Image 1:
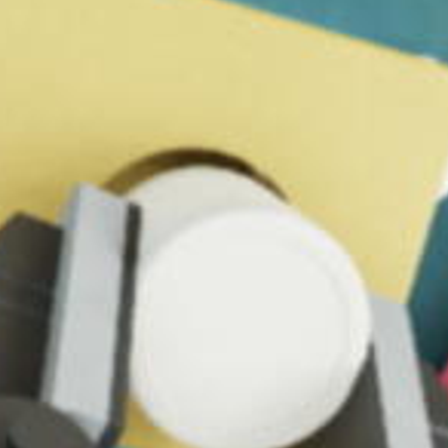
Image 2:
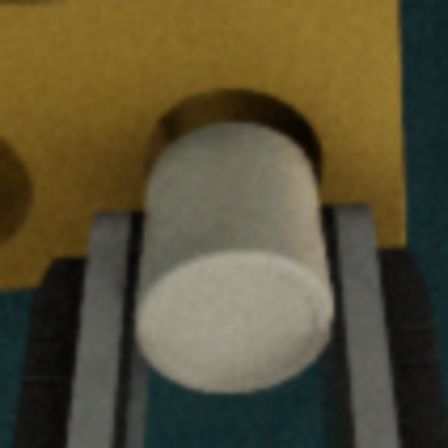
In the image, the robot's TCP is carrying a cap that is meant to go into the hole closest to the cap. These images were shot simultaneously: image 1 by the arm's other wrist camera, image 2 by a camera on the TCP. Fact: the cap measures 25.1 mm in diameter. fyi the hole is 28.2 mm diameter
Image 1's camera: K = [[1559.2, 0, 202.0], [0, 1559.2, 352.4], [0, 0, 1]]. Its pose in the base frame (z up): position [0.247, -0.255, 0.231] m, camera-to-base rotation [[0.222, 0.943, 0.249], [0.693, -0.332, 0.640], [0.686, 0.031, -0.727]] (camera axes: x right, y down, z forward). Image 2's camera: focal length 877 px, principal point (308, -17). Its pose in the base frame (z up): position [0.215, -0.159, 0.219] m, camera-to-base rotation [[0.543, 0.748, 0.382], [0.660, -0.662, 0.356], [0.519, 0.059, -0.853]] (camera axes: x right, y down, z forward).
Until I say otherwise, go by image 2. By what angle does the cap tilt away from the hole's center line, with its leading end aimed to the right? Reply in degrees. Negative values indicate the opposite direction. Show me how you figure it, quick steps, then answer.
Leading end at (231, 189)
20 mm back along its center line: (234, 291)
If it were straight, that would be at (223, 289)
The difference has a component of 10.8 px to the right
At about 7.68 px/mm, that's 10.8 / 7.68 = 1.4 mm
Its tail end leans asin(1.4 / 20) = 4° that way, so its leading end points to the left
Answer: -4
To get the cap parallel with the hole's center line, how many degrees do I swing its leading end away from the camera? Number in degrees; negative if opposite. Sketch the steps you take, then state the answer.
If it were straight, the cap would be seen about 39° from end-on
It's seen about 41° from end-on
Its tail end leans 41 - 39 = 2° further from the camera, so its leading end points nearer to the camera
Answer: +2
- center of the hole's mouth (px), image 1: (189, 269)
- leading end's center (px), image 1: (196, 277)
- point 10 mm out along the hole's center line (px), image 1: (201, 284)
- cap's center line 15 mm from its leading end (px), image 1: (224, 309)
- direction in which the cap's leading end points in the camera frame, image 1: [-0.20, -0.27, 0.94]
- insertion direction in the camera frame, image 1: [-0.14, -0.22, 0.96]
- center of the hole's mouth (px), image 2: (233, 164)
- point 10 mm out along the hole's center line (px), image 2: (230, 206)
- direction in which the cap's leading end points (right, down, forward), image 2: [-0.10, -0.46, 0.88]
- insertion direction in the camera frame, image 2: [-0.03, -0.44, 0.90]
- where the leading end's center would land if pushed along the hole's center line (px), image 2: (233, 163)
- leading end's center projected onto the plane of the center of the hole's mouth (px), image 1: (189, 268)
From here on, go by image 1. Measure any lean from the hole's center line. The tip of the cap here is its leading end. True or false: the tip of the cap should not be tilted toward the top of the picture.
True
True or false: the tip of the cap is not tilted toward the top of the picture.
False
